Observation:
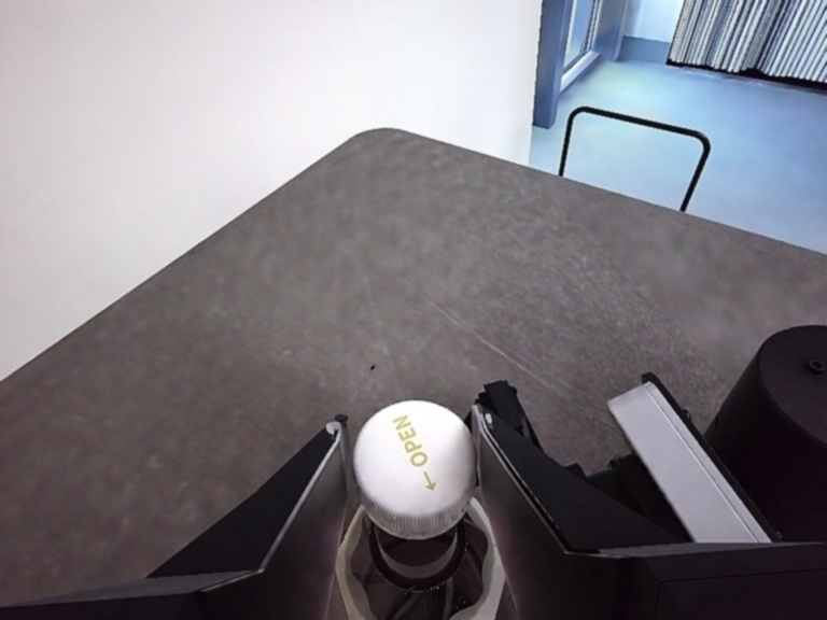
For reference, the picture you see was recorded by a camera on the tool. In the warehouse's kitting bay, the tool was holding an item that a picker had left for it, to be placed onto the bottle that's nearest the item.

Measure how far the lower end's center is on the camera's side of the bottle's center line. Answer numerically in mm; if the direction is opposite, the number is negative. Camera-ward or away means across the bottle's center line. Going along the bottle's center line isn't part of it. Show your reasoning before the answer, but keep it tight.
Lower end at (416, 479), bottle at (415, 520)
Gap along the axis ≈ 25.0 mm
Pushed straight on, it lands at (420, 513)
Its miss has a component of 6.5 px away from the camera
Scale that way ≈ 3.47 px/mm
Offset = 6.5 / 3.47 = 1.9 mm
So: -1.9
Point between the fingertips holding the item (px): (412, 429)
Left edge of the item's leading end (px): (358, 487)
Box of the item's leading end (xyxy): [358, 427, 474, 539]
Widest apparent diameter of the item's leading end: 116 px
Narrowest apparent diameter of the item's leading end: 112 px
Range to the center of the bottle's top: 15.5 cm
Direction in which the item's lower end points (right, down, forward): [0.04, 0.68, 0.74]
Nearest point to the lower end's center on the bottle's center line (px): (410, 487)
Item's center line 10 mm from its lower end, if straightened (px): (414, 462)
